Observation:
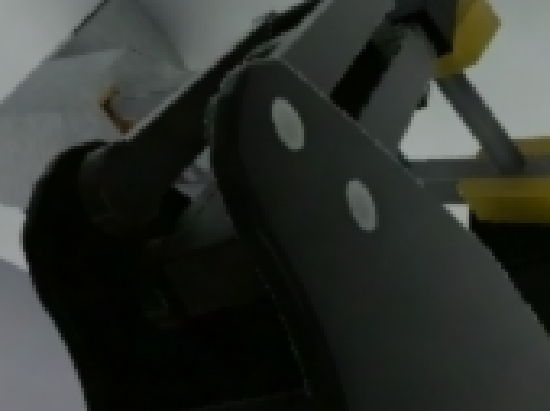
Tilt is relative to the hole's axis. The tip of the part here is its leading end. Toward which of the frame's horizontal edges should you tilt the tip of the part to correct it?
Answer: Toward the top edge

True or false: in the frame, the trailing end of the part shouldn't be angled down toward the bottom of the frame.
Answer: False

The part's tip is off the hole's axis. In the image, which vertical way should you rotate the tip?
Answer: Up

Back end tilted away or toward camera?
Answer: toward

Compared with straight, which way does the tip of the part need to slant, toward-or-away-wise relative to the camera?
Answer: Toward the camera

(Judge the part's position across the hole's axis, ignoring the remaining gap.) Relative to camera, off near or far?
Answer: Near

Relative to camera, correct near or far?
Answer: Far

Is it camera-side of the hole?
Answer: Yes.
